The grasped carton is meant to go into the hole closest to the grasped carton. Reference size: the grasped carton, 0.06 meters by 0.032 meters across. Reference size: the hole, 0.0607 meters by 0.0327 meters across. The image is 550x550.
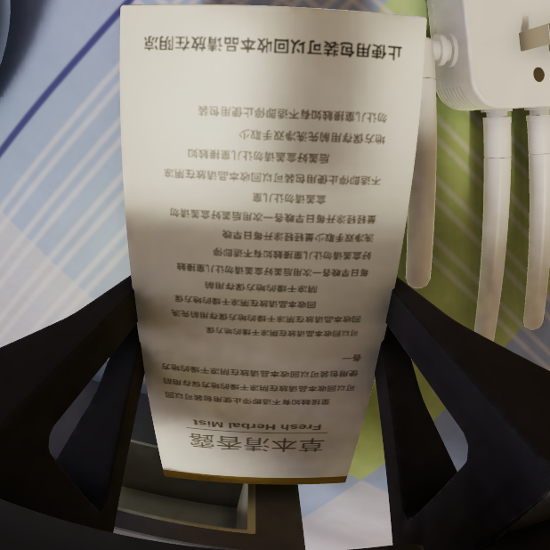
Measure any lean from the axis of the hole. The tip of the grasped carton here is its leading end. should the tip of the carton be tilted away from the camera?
no
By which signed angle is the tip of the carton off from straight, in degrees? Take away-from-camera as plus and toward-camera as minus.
+11.3°
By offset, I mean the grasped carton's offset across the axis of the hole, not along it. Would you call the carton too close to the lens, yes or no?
No
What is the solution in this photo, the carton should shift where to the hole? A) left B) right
A
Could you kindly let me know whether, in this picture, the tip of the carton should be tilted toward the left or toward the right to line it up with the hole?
The tip should be tilted toward the left.
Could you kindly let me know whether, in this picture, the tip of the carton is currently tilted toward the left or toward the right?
The tip is tilted toward the right.
